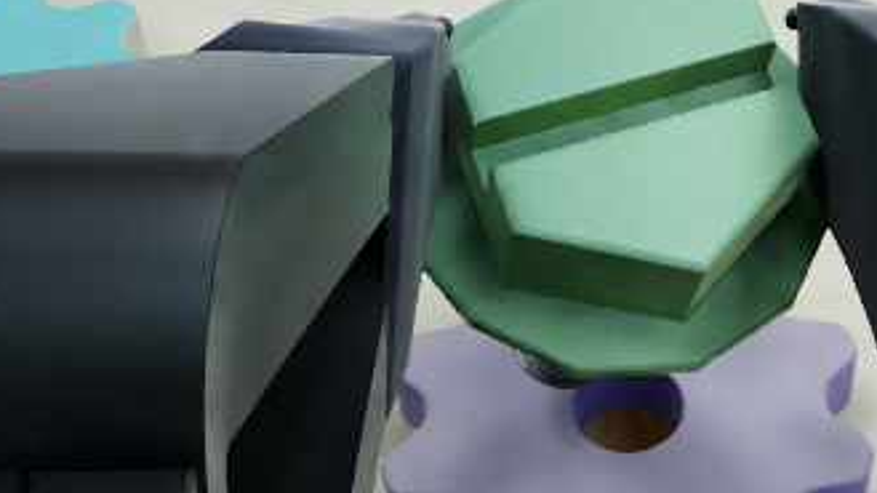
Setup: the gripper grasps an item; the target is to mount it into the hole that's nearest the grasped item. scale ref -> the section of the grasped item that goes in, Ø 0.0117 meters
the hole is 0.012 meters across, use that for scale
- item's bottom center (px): [560, 338]
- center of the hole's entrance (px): [627, 404]
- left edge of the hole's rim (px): [570, 407]
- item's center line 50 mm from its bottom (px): [617, 144]
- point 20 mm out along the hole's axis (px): [625, 283]
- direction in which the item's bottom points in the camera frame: [-0.16, 0.39, 0.91]
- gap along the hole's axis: 7.7 mm
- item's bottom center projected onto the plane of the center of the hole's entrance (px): [563, 383]

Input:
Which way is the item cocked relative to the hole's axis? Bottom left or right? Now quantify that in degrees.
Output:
left, 6.8°

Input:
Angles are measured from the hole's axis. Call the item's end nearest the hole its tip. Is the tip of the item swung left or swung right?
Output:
It's swung left.

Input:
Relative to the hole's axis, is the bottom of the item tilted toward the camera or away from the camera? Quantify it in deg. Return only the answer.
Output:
away, 21.2°

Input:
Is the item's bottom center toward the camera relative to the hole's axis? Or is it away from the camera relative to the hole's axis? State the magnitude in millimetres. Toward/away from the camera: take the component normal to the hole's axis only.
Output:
away, 3.3 mm

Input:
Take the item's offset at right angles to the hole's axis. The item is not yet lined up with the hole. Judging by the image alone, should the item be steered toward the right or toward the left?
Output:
Toward the right
